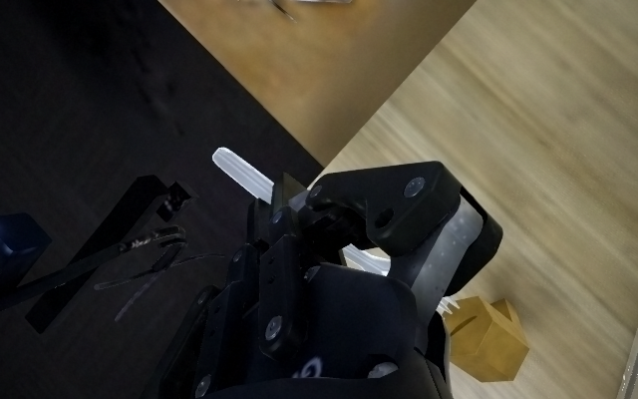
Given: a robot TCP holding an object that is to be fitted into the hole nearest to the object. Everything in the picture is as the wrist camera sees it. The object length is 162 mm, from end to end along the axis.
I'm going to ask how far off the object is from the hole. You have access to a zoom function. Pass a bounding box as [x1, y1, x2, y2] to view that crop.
[320, 189, 530, 399]
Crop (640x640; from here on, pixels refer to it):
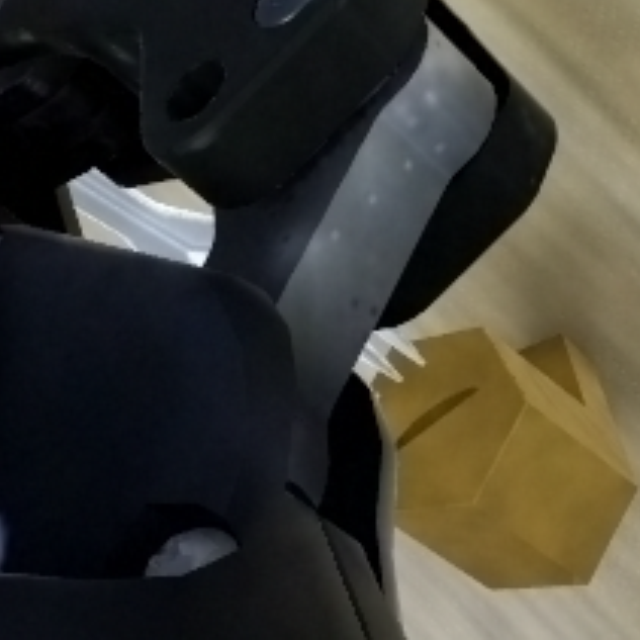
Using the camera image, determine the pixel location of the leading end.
[390, 390]
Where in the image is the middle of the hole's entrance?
[429, 418]
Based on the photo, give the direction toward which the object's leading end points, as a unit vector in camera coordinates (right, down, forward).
[0.72, 0.53, 0.45]
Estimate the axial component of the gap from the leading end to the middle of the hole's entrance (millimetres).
20 mm
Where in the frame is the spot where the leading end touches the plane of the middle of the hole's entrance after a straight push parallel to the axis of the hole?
[455, 437]
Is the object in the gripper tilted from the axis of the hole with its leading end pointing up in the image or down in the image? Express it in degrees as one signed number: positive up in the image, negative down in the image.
1
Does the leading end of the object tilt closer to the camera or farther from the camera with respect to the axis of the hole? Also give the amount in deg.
Farther, 4 degrees
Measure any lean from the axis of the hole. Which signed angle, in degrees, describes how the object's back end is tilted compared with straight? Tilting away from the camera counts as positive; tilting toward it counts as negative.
-4°
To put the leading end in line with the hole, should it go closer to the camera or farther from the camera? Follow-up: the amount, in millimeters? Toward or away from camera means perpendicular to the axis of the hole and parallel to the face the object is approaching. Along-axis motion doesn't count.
Farther, 8 mm
